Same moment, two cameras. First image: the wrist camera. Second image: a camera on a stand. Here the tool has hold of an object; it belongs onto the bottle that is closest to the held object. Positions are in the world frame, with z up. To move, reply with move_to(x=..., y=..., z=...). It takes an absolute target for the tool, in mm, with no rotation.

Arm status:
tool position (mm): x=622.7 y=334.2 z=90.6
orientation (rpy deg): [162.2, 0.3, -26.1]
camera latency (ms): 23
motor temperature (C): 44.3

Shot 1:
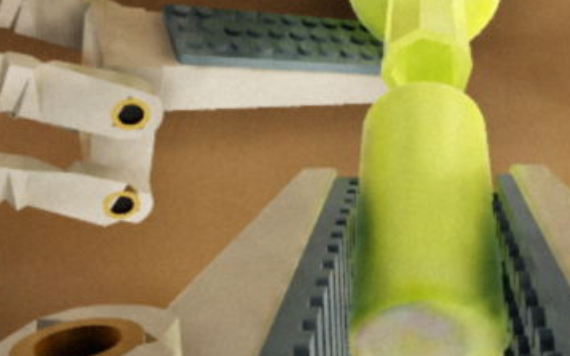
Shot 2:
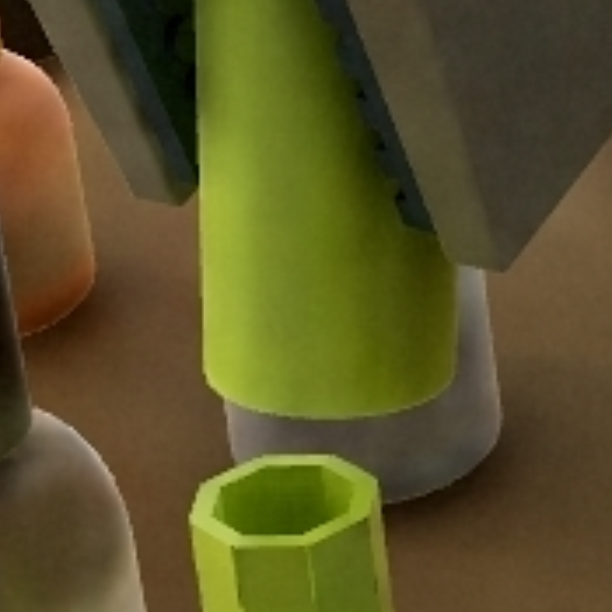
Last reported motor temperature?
44.3 C

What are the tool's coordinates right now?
x=622.7 y=334.2 z=90.6

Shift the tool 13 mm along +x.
move_to(x=635.7, y=334.2, z=90.6)
